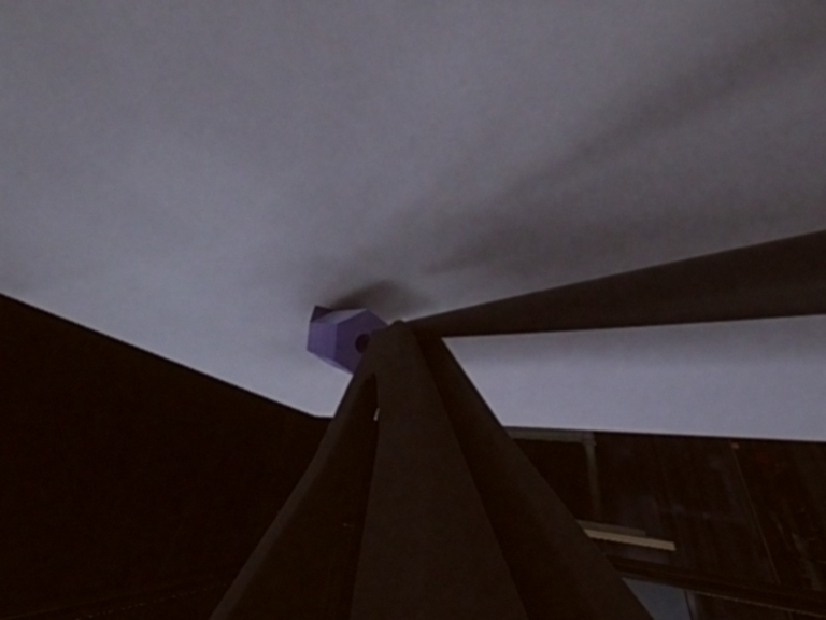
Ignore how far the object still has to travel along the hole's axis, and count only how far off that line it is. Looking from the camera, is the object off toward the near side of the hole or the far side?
Near side

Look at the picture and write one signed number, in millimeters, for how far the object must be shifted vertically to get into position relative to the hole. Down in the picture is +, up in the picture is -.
+3.6 mm

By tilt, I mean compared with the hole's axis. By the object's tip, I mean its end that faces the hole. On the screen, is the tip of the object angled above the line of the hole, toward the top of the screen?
No

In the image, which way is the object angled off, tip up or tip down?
Tip down
